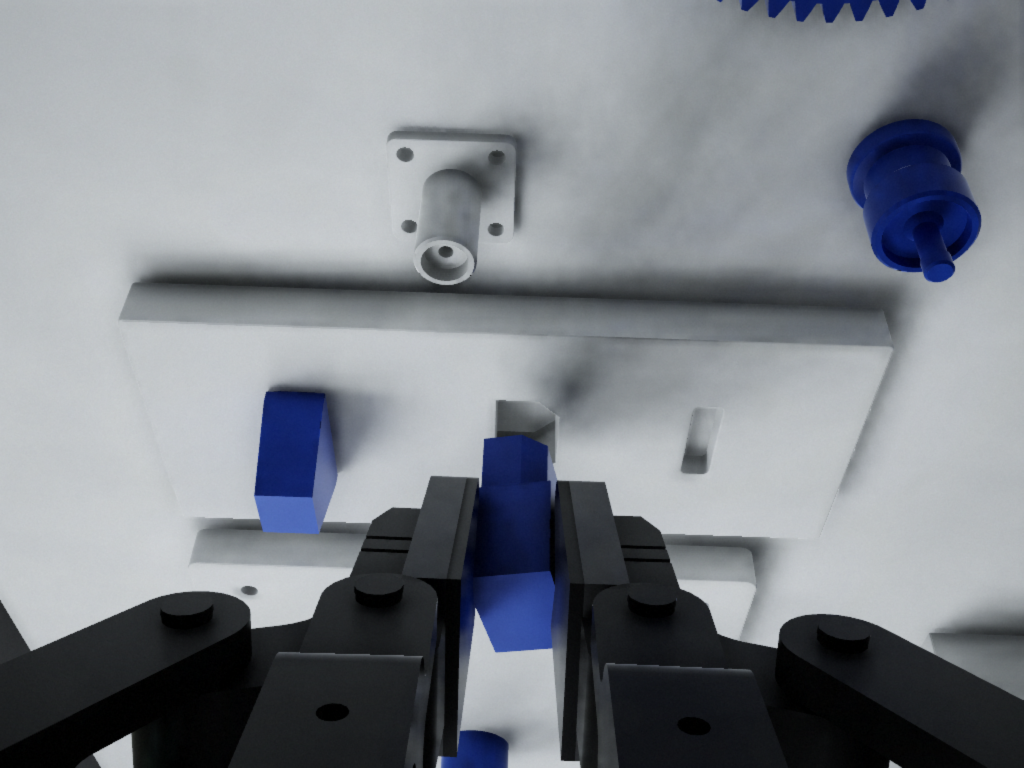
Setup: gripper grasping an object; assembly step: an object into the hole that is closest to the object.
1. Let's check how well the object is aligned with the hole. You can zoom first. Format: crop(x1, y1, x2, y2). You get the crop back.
crop(280, 310, 680, 710)
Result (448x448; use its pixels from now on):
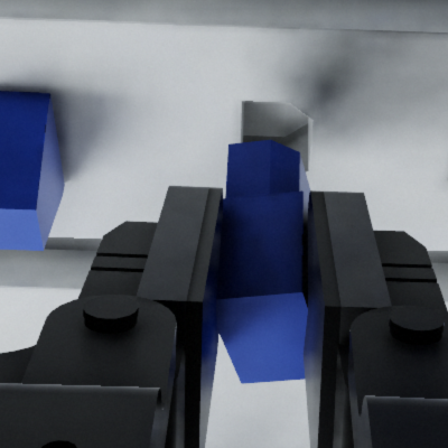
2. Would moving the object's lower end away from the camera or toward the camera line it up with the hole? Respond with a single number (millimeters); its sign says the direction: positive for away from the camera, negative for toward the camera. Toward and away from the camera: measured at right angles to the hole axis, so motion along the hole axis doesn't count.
4.0
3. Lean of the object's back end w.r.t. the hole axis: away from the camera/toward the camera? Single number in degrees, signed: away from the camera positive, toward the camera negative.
0.8
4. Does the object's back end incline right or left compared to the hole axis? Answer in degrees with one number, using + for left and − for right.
0.0
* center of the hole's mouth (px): (275,145)
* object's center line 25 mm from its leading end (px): (270,338)
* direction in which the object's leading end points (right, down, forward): [0.03, -0.74, 0.67]
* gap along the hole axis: 9.7 mm
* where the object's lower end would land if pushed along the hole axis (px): (275,127)
